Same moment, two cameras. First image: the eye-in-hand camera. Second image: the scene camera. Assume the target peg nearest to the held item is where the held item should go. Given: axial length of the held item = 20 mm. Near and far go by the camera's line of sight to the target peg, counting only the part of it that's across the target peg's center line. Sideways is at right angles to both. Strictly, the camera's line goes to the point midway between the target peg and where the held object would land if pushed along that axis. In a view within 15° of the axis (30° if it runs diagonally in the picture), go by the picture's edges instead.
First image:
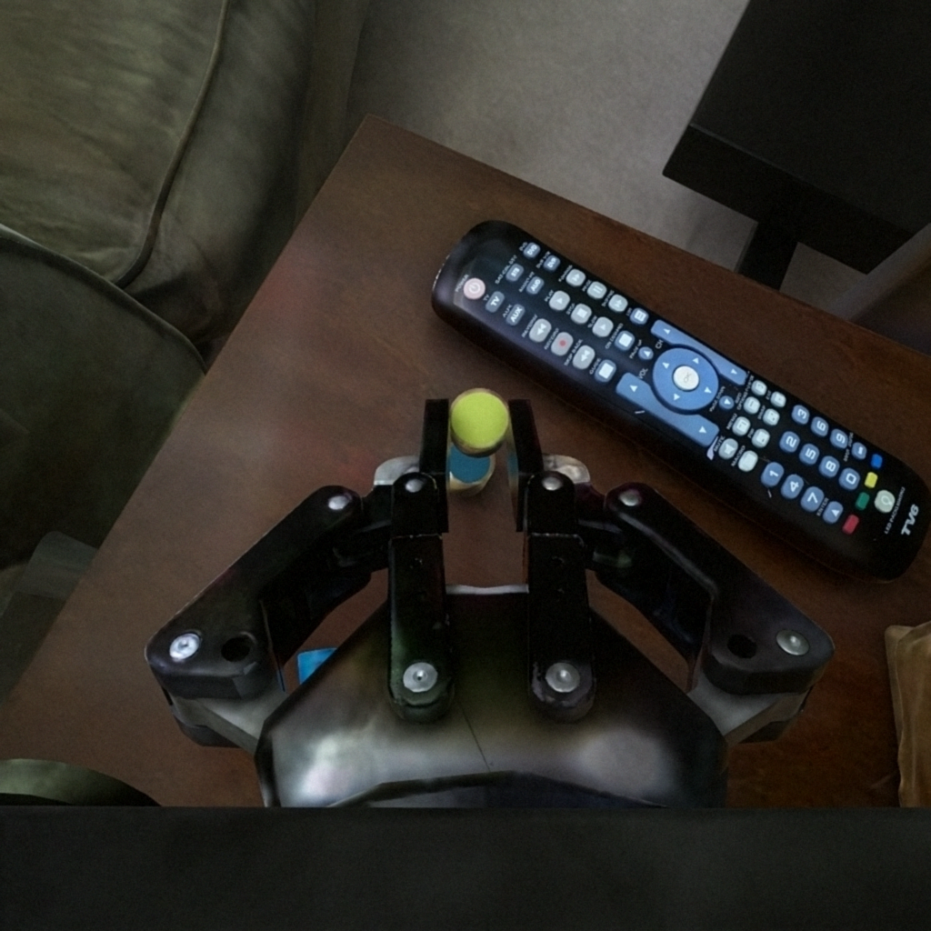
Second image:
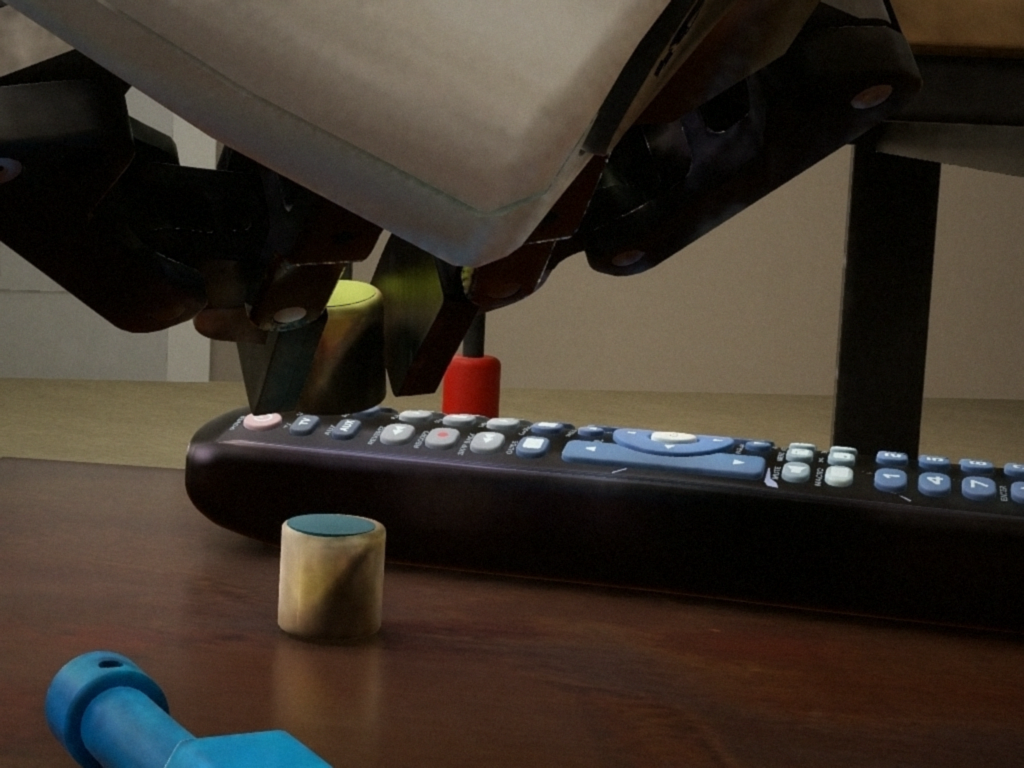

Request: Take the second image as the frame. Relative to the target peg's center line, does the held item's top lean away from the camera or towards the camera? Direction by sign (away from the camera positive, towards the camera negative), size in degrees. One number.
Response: -11

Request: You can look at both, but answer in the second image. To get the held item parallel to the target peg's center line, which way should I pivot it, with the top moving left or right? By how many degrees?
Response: Right, 5 degrees

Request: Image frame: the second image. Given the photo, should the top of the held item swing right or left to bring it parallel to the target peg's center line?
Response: Right

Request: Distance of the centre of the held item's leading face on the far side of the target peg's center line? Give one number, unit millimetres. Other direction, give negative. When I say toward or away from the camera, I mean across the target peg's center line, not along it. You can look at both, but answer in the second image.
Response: 2.2

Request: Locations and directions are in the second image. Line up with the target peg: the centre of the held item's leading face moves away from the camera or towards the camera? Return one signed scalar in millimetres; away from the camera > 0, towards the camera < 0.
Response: -2.2
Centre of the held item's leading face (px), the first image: (478, 430)
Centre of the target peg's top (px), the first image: (470, 458)
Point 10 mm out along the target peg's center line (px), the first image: (474, 449)
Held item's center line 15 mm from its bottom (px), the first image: (479, 420)
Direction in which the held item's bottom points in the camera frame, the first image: [0.00, 0.15, 0.99]
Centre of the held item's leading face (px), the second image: (333, 399)
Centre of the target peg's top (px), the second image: (334, 522)
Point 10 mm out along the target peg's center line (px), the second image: (337, 466)
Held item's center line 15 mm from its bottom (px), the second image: (330, 317)
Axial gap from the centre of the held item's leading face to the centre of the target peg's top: 21.4 mm
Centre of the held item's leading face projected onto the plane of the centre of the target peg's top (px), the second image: (327, 519)
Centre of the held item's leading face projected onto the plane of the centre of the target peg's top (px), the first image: (469, 452)

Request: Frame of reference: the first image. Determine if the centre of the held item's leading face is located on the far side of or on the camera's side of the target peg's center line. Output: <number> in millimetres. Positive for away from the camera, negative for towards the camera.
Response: 2.0

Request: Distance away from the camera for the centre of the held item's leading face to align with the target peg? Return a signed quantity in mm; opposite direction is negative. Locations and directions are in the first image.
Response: -2.0

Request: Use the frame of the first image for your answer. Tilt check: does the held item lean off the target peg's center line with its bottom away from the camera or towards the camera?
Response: Away

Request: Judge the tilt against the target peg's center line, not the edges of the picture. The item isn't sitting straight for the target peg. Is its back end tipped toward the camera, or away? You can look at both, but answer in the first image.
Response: Toward
